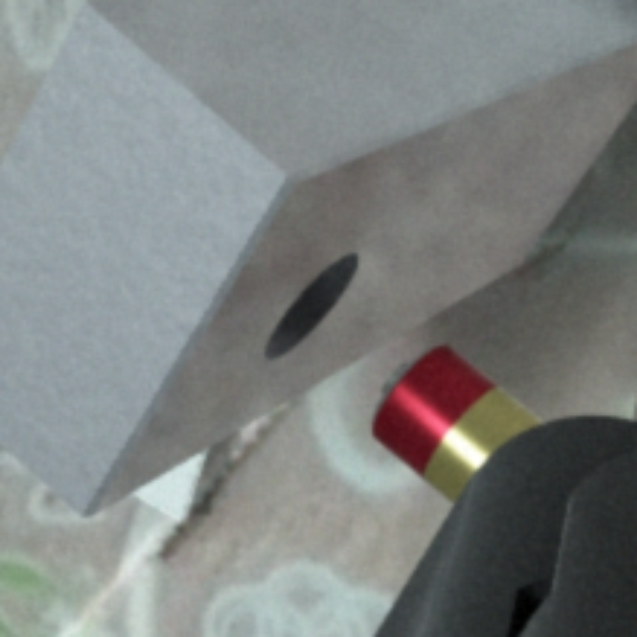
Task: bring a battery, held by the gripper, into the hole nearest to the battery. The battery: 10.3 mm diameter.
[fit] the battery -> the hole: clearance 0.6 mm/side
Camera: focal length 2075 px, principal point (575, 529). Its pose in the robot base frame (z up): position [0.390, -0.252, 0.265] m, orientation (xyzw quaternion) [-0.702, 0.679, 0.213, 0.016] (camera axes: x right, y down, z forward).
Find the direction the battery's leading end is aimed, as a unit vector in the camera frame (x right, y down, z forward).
[-0.76, -0.63, 0.14]
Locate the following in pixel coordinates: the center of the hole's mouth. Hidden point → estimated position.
(312, 307)
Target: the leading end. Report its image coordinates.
(394, 377)
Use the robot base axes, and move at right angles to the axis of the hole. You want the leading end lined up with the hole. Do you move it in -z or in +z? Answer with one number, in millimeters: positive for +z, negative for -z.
4.8
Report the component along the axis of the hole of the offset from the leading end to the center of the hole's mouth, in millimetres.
8.2 mm
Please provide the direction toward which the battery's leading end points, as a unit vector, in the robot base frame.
[0.58, 0.82, -0.05]
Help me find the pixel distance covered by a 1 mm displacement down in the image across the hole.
12.0
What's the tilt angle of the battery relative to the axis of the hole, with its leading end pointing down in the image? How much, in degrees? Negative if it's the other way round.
1.4
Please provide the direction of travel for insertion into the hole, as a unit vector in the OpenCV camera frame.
[-0.75, -0.65, 0.07]
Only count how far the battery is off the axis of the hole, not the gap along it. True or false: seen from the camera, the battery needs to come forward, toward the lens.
True
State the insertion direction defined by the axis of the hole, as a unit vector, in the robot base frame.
[0.62, 0.79, 0.00]
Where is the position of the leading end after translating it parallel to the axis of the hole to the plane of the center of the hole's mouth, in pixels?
(323, 315)
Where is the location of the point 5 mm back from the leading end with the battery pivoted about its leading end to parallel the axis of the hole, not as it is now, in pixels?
(438, 415)
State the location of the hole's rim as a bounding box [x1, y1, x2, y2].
[264, 253, 358, 359]
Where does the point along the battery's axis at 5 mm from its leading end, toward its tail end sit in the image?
(438, 413)
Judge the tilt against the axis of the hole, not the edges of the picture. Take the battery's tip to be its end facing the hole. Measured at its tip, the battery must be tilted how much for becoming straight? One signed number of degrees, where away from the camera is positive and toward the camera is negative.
-3.7°
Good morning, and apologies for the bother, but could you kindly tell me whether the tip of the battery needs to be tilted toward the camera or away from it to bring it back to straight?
Toward
